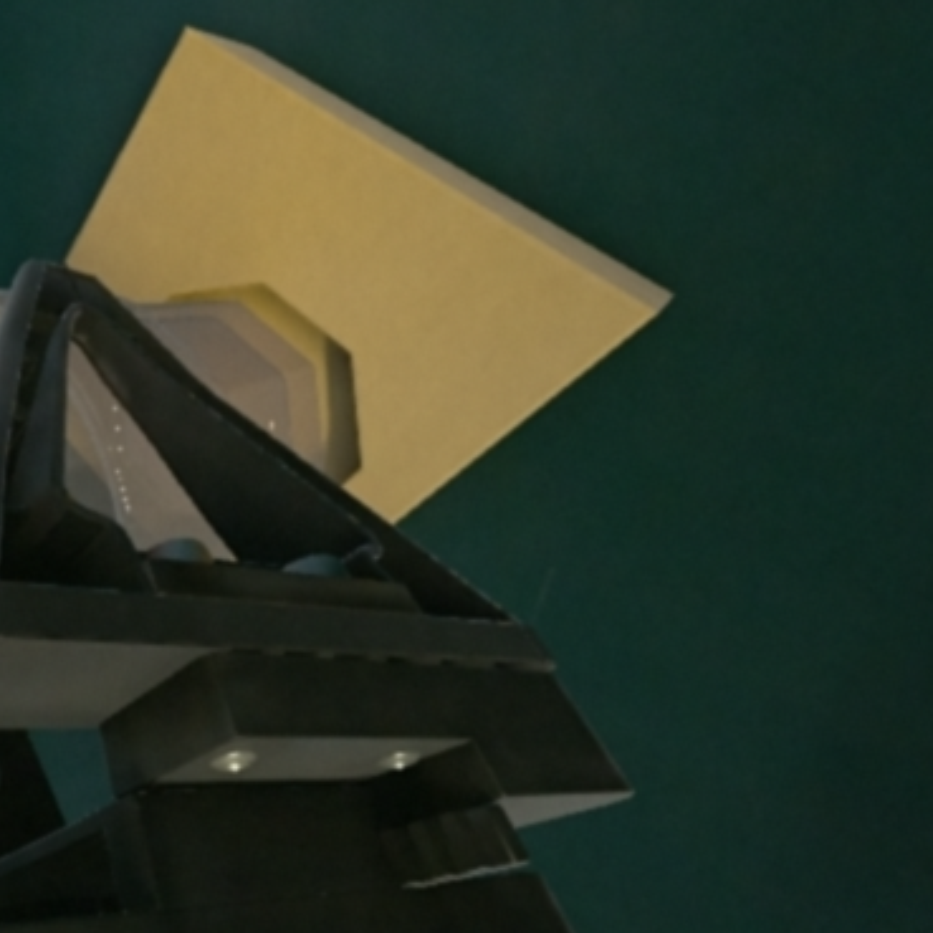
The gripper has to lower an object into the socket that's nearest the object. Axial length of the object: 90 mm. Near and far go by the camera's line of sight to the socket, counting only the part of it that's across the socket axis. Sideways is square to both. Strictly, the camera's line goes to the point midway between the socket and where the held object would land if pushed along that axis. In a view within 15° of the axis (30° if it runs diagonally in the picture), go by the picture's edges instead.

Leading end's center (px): (209, 413)
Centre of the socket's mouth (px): (226, 409)
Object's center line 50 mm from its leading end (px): (95, 455)
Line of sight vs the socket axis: 32°
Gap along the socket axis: 2.6 mm
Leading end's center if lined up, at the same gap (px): (221, 411)
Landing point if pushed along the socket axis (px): (214, 411)

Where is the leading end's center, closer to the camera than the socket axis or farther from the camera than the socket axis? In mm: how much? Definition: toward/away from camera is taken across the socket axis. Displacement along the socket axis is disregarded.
Farther, 3.8 mm

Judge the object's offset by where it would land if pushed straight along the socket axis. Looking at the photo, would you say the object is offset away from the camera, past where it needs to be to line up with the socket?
Yes
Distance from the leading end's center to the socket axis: 3.9 mm
